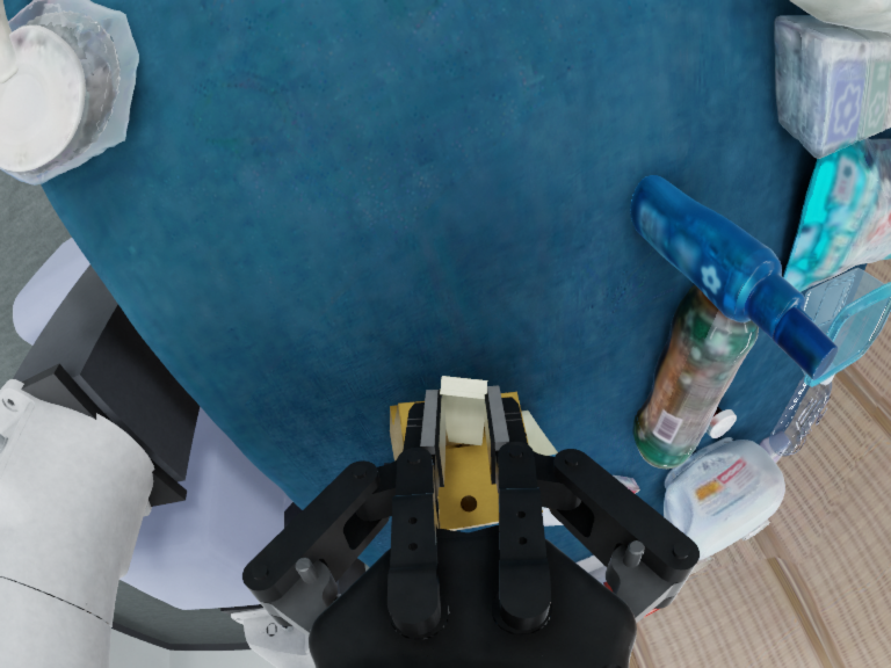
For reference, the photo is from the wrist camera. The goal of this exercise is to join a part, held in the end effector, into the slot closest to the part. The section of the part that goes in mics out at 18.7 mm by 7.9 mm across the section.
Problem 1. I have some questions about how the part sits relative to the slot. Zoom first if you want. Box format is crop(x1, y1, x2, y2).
crop(400, 370, 520, 490)
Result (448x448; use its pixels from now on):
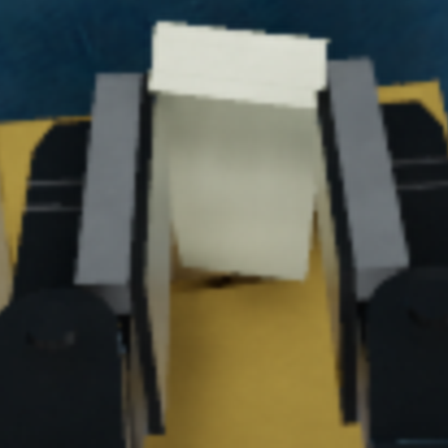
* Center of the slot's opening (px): (215, 258)
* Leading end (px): (246, 249)
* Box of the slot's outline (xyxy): [145, 222, 284, 295]
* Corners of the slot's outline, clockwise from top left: (145, 236), (273, 222), (284, 279), (155, 295)
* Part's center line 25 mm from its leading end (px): (244, 201)
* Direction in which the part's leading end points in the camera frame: [0.06, 0.48, 0.87]
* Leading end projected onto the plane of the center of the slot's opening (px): (239, 258)
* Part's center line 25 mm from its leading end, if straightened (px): (284, 203)
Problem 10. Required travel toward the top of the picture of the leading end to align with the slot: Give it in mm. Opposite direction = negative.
0
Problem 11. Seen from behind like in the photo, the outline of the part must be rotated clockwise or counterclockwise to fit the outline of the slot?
counterclockwise
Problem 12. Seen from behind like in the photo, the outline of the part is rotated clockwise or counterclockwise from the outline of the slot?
clockwise
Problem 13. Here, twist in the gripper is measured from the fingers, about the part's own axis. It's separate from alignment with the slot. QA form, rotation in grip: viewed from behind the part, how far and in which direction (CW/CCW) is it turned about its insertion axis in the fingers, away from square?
10° CW
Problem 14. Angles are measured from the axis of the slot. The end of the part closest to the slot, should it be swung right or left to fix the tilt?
It should be swung left.
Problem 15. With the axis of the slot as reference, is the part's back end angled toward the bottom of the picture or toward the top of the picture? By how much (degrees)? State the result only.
0°
